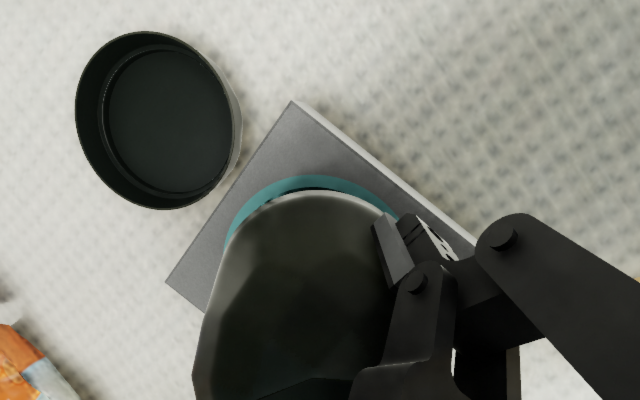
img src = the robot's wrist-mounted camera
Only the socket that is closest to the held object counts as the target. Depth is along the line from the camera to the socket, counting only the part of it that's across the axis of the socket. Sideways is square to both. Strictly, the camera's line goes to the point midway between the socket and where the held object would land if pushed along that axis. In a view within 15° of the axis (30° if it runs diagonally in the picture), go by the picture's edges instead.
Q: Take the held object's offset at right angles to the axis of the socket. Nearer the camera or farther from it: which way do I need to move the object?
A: Farther from it.
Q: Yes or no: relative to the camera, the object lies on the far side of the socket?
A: No
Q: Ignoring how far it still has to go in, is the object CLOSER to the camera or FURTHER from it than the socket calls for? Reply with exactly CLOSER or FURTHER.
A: CLOSER
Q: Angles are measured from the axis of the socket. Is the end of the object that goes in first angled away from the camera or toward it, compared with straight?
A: toward
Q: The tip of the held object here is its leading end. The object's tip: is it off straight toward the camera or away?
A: Toward, by 6.3°.
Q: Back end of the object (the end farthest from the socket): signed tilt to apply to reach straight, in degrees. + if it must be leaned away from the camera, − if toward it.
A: -6.3°
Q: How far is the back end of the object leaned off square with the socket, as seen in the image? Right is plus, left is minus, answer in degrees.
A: 14.9°
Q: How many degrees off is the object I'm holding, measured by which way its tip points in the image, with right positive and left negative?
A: -14.9°
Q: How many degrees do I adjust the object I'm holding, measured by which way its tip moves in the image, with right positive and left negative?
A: 14.9°
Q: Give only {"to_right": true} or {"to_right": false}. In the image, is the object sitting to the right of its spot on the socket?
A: {"to_right": true}
